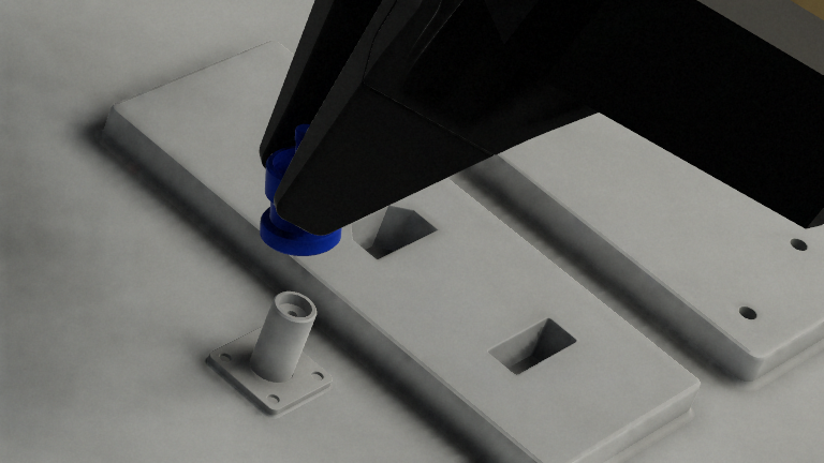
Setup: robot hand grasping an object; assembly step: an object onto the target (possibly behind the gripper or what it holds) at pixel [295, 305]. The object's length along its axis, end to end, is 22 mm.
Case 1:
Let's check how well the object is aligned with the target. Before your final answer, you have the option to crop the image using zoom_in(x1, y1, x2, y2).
zoom_in(190, 50, 500, 360)
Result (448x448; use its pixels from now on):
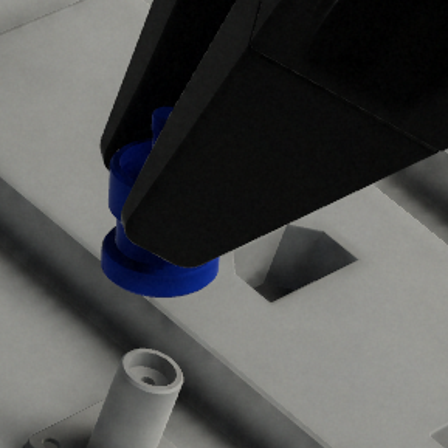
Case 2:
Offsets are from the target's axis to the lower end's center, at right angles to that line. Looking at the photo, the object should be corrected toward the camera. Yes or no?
Yes
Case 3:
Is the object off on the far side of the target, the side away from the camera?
Yes
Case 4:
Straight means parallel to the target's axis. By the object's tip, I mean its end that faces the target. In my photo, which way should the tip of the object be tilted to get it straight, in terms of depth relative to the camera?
Away from the camera
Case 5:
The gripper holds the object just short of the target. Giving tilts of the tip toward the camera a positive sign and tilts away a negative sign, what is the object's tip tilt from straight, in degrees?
+3°
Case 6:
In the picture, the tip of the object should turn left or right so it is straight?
left
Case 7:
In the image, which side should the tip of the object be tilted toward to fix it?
Left
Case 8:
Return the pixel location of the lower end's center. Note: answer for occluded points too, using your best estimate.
[159, 268]
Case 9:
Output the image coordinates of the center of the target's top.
[152, 369]
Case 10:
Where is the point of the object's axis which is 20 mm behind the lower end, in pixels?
[166, 127]
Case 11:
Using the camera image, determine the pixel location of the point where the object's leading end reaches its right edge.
[217, 276]
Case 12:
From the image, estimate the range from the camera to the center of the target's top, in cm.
60.4 cm
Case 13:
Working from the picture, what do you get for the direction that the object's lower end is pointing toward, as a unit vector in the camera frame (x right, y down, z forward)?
[-0.06, 0.85, 0.52]
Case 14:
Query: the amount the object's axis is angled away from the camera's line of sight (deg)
58°
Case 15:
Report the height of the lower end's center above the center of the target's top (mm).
14 mm
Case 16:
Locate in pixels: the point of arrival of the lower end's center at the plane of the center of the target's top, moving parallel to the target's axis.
[126, 354]
